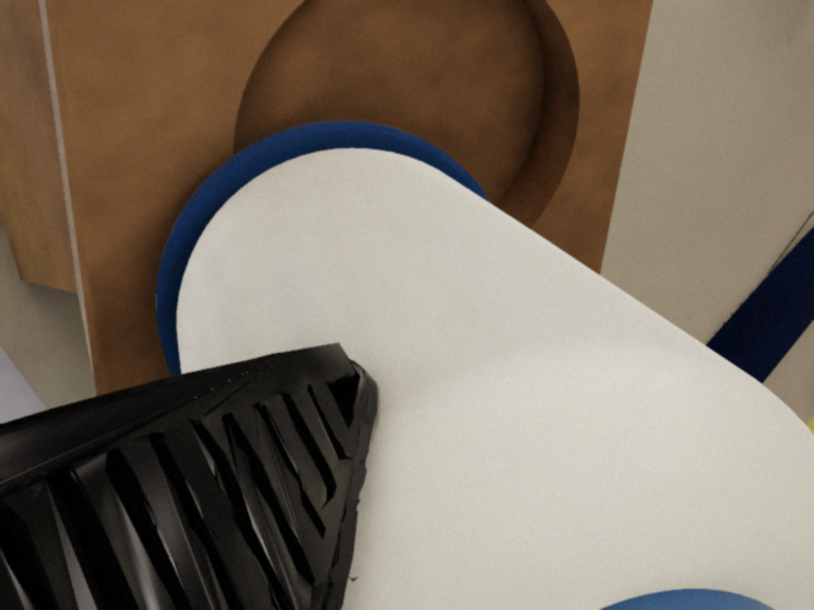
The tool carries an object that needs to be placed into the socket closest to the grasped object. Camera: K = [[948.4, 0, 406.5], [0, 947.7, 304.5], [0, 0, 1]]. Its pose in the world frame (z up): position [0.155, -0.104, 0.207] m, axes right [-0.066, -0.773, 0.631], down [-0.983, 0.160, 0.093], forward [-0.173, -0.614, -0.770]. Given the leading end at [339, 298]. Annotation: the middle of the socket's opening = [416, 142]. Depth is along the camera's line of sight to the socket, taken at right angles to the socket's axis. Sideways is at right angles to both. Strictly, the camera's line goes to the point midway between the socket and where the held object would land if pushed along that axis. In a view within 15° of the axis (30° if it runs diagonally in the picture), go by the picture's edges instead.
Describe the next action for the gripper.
Tilt the object's back end 14° to the far side, pivoting on its leading end. Move the object 25.9 mm right and 6.8 mm to the near side. Then slide it straight in.

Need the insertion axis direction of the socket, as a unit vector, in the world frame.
[0.38, -0.28, -0.88]

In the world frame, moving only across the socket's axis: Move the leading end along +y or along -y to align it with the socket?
-y

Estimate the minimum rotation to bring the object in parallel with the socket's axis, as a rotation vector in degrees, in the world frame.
[6, -11, 6]

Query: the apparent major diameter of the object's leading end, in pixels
356

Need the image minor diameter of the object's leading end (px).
329

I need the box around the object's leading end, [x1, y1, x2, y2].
[156, 121, 505, 457]

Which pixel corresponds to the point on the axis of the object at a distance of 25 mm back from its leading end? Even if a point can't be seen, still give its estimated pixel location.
[373, 355]

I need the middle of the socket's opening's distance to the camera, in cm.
16.1 cm

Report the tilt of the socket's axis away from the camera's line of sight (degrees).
31

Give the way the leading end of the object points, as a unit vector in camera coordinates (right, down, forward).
[-0.26, -0.32, 0.91]

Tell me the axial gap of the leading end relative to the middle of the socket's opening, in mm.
11.8

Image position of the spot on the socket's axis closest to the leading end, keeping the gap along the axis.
[444, 170]

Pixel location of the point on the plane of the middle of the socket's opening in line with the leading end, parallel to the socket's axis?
[318, 264]
